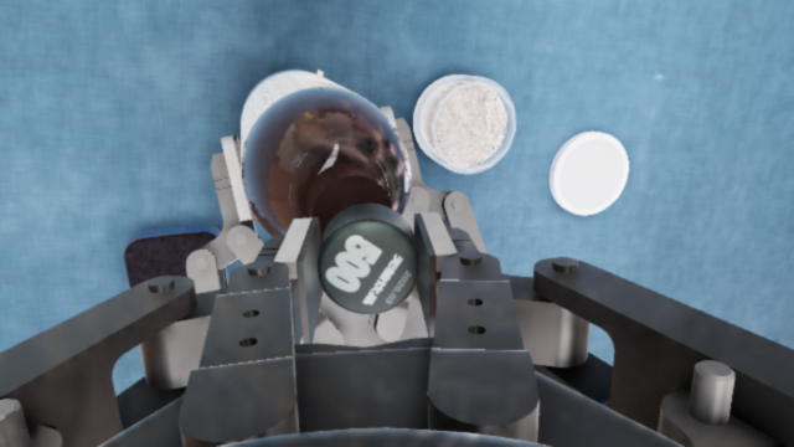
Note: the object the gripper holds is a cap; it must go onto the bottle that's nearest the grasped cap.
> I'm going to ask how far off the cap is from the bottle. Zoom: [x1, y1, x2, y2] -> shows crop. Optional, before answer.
[240, 110, 480, 350]
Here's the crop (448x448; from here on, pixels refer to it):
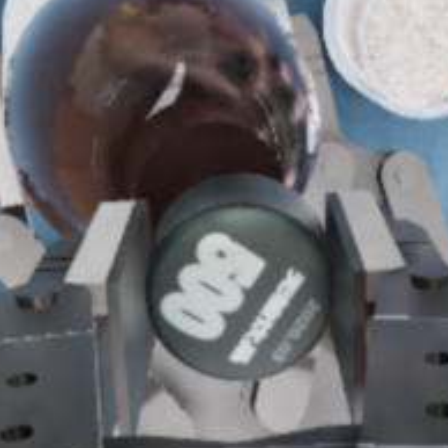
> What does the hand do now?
Swing the cap's rear end 12° to the right, pivoting on its leading end. Shift the cap 3.4 mm to the left and 9.0 mm toward the top of the picture. Then slide it straight on.
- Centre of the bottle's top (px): (212, 195)
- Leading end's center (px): (240, 258)
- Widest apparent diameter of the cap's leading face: 177 px
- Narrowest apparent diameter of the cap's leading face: 164 px
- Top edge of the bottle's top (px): (210, 121)
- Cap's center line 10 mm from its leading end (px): (240, 282)
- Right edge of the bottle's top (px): (285, 190)
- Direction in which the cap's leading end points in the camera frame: [-0.05, -0.32, 0.94]
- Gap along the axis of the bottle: 5.1 mm
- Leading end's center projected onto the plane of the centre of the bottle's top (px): (233, 247)
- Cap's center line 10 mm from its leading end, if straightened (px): (254, 280)
